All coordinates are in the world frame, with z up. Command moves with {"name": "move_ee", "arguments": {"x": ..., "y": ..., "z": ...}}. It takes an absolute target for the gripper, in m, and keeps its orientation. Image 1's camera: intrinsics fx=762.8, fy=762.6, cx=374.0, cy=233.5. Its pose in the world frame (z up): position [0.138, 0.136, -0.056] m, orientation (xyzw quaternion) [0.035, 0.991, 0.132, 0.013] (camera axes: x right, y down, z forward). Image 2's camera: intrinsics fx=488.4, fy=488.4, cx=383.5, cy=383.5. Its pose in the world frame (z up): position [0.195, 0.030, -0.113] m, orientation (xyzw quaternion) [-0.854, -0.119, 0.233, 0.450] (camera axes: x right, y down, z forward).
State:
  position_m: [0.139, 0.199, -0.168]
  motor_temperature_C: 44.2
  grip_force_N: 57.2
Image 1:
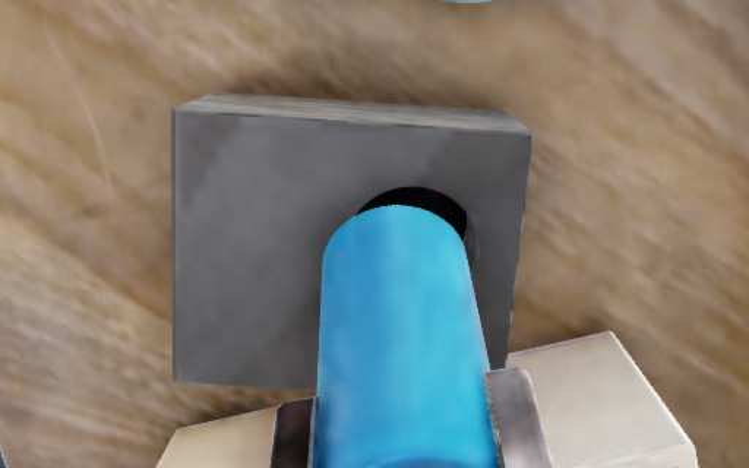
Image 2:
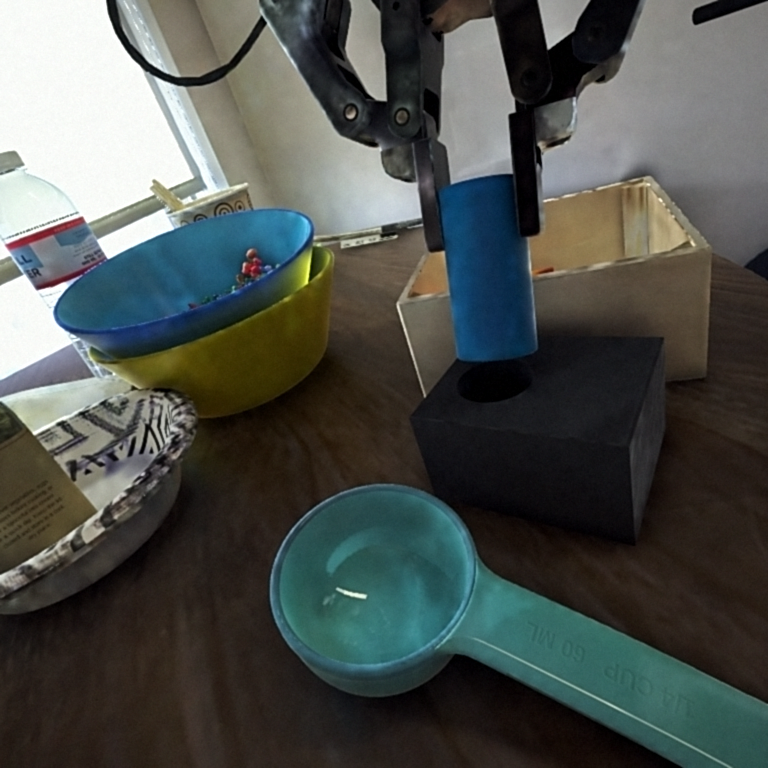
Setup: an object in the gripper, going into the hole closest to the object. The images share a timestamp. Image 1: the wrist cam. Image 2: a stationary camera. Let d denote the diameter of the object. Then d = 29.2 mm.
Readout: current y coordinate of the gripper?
0.199
